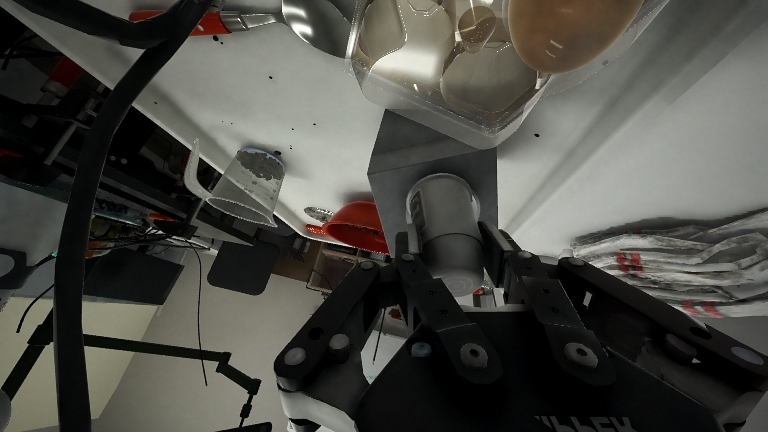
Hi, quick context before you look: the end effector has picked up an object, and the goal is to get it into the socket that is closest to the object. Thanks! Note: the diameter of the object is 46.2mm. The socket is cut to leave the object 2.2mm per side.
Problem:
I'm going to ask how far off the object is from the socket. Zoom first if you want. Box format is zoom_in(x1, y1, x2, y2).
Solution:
zoom_in(290, 80, 530, 320)
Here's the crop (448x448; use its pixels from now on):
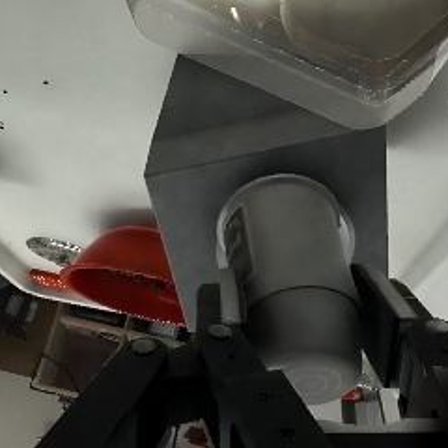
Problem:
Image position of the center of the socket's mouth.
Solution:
x=284, y=249
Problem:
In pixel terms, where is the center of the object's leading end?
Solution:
x=277, y=223
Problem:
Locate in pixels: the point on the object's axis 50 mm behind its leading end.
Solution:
x=299, y=325
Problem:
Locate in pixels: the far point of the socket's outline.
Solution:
x=298, y=297
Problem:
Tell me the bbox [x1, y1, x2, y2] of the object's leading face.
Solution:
[216, 172, 338, 267]
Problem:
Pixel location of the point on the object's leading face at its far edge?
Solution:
x=289, y=265
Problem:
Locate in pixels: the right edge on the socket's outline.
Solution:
x=348, y=232
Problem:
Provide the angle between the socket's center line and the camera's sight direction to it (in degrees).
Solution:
32°
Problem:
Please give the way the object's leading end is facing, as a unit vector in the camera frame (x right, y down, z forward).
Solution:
[0.01, -0.67, 0.74]
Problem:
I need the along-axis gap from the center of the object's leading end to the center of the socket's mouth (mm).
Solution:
5 mm
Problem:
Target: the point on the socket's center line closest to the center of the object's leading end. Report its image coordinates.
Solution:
x=286, y=256
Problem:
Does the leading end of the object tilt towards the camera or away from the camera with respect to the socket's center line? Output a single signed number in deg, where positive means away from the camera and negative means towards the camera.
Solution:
-10
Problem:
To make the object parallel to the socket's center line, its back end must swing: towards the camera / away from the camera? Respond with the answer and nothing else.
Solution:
Towards
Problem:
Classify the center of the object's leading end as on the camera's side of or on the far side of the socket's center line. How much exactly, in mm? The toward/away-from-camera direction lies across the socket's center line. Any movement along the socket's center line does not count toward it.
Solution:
Camera's side, 15 mm
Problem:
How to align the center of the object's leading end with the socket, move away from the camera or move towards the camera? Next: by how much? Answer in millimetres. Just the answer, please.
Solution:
Away, 15 mm
